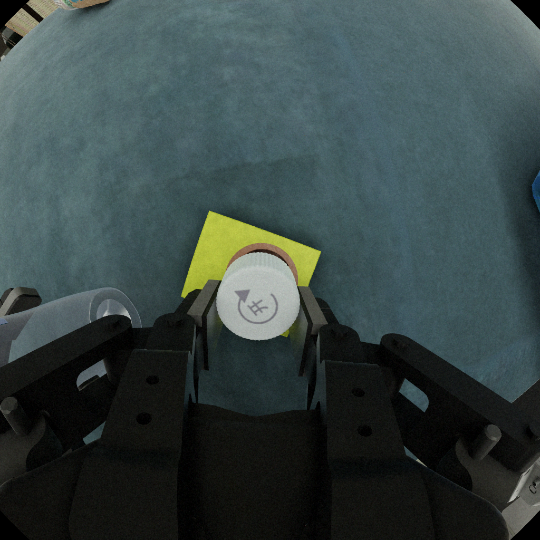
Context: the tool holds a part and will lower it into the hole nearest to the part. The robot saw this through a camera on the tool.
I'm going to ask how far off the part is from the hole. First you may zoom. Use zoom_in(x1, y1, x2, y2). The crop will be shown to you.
zoom_in(200, 210, 330, 340)
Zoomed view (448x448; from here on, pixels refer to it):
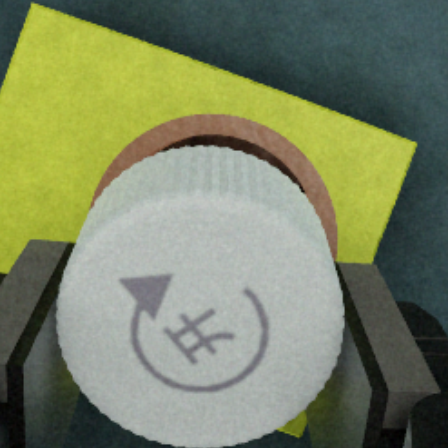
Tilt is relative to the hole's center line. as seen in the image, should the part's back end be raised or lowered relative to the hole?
it should be raised.
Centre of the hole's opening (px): (210, 241)
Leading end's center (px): (203, 266)
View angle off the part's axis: 23 degrees
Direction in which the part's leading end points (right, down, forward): [-0.02, -0.32, 0.95]
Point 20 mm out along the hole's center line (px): (201, 261)
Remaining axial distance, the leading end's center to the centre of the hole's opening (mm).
Can't tell exactly from nearly end-on: probably 17 to 31 mm. A look from the side would help.
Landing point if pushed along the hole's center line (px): (214, 241)
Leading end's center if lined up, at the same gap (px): (198, 266)
